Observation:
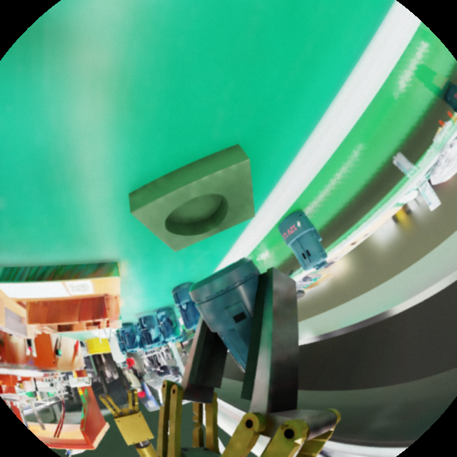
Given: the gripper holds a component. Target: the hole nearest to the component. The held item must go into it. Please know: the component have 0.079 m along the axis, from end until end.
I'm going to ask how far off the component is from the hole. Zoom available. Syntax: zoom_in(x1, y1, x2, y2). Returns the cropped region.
zoom_in(100, 140, 320, 360)
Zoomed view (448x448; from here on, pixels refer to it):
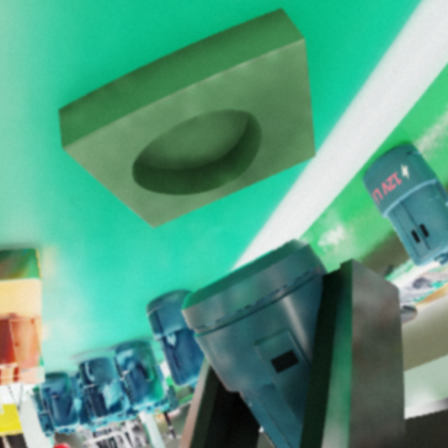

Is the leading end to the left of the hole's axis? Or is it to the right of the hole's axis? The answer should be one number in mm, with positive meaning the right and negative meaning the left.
-1

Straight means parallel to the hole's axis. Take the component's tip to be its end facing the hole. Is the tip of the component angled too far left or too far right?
Too far left

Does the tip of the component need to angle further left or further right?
Further right

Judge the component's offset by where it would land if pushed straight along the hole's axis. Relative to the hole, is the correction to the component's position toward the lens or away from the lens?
Toward the lens

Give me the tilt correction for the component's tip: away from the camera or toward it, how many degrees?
Away from the camera, 18°

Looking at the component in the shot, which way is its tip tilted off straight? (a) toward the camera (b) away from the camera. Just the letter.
a
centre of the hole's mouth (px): (201, 158)
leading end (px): (241, 266)
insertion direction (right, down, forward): [-0.38, -0.81, 0.46]
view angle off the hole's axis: 57°
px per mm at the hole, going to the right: 2.9
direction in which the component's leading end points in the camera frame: [-0.48, -0.87, 0.15]
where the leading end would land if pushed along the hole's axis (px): (201, 163)
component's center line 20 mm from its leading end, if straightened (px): (266, 325)
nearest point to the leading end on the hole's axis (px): (242, 263)
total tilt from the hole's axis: 19°
